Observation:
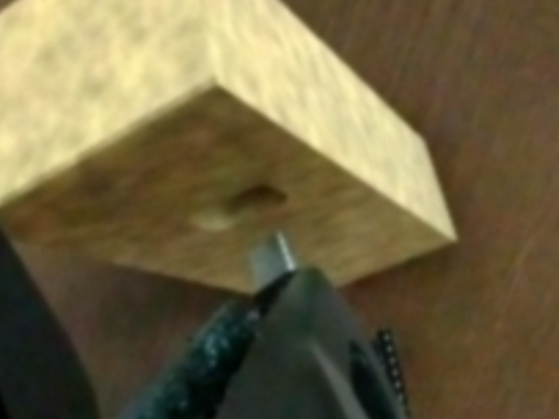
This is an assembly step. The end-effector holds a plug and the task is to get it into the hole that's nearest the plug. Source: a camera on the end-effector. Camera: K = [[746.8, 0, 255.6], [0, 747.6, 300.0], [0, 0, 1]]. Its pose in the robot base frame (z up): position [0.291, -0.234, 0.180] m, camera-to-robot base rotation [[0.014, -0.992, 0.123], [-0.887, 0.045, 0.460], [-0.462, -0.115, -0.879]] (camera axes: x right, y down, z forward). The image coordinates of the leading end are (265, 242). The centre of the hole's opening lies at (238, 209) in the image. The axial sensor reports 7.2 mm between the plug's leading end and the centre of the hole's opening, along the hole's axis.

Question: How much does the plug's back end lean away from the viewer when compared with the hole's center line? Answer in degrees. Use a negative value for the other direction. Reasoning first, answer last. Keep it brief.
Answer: If it were straight, the plug would be seen about 71° from end-on
It's seen about 69° from end-on
Its back end leans 71 - 69 = 2° toward the viewer, so its leading end points away from the viewer
So: -2

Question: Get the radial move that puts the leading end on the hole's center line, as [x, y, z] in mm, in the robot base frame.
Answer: [-0.8, 2.7, 0.7]

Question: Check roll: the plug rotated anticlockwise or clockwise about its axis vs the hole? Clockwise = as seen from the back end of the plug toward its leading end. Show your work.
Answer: Across its leading end, its midline runs from (249, 254) to (282, 230)
Matched to the hole, that would run from (245, 254) to (285, 231)
So it's rolled about 15° anticlockwise
So: Anticlockwise

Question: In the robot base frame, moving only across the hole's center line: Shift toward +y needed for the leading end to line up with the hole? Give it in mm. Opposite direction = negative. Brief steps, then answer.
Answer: Move to the right ≈ -2.9 mm, along [0.26, -0.88, -0.40]
Move away from the viewer ≈ 0.5 mm, along [-0.12, 0.38, -0.92]
y: -2.9 × -0.88 + 0.5 × 0.38 = 2.7 mm
So: +2.7

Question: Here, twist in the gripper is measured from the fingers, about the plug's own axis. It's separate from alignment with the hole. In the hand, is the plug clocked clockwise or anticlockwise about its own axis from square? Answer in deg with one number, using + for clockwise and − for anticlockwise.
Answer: -16

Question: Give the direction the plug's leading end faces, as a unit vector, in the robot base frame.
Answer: [0.93, 0.38, -0.02]

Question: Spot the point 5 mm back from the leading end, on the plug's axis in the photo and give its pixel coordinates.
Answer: (275, 269)

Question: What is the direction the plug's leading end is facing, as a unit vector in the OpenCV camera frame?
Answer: [-0.32, -0.90, 0.30]

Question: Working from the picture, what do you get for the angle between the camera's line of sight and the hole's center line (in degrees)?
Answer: 68

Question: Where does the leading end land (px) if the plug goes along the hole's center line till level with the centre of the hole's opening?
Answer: (254, 203)

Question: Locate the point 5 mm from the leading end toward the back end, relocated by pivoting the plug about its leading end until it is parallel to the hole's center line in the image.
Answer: (273, 271)

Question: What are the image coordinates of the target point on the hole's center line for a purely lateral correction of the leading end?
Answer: (248, 248)

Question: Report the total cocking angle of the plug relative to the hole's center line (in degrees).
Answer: 6
